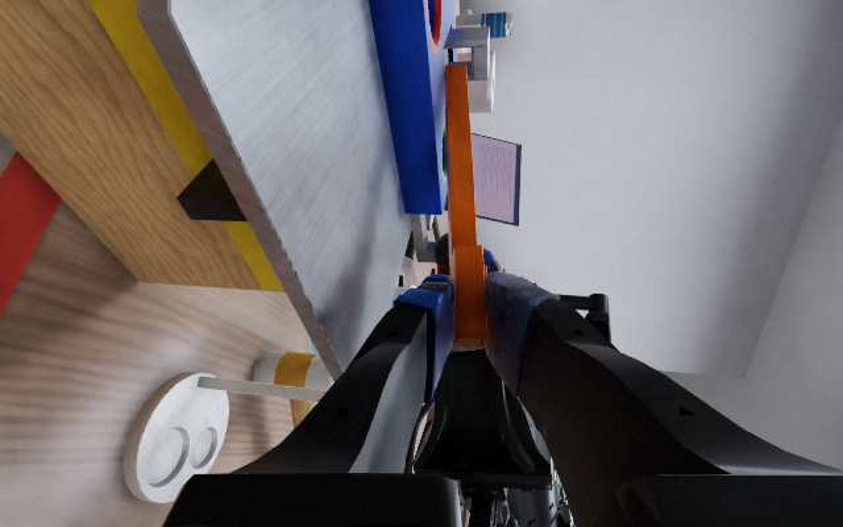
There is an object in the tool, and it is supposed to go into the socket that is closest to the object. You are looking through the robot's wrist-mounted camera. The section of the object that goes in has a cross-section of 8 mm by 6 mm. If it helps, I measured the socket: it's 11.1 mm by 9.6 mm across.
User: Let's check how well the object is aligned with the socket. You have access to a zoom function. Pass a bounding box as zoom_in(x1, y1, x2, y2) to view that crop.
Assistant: zoom_in(400, 0, 540, 140)
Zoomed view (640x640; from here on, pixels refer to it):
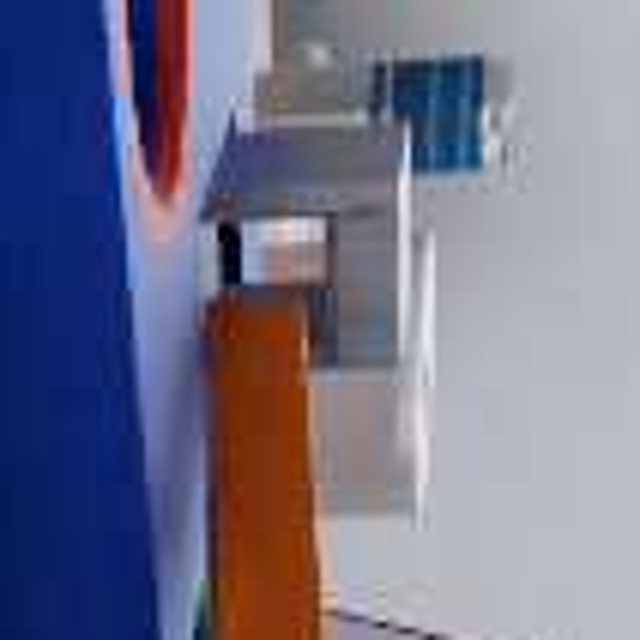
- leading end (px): (251, 316)
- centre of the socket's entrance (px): (261, 282)
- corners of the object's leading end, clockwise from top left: (204, 293), (302, 292), (296, 339), (201, 340)
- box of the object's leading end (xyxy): [201, 292, 302, 340]
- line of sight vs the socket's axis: 21 degrees
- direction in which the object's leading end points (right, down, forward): [0.00, -0.96, 0.29]
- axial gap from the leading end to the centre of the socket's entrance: 11.8 mm
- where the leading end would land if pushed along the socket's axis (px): (266, 262)
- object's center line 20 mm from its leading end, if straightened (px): (221, 423)
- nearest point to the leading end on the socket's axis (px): (246, 337)

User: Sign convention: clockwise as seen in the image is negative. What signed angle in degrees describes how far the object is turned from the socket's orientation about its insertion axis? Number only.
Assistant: -8

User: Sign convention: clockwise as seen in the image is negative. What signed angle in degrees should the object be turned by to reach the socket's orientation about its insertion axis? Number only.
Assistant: 8

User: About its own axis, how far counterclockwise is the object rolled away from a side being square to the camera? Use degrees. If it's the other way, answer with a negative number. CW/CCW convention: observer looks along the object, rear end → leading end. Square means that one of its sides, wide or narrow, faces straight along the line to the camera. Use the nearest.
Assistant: -6

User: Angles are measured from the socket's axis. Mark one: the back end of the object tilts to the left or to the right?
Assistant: right

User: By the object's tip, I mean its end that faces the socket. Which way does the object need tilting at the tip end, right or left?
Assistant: Right

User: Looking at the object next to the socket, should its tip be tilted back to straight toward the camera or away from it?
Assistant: Its tip should be tilted back away from the camera.

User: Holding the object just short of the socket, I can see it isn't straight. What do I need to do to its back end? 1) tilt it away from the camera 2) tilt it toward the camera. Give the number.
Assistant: 2

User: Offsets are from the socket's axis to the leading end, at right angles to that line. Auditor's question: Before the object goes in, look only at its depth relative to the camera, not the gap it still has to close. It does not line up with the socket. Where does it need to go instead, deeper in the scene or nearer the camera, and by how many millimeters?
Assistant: Deeper in the scene, 1.7 mm

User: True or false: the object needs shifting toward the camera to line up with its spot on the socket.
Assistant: False
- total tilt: 27 degrees
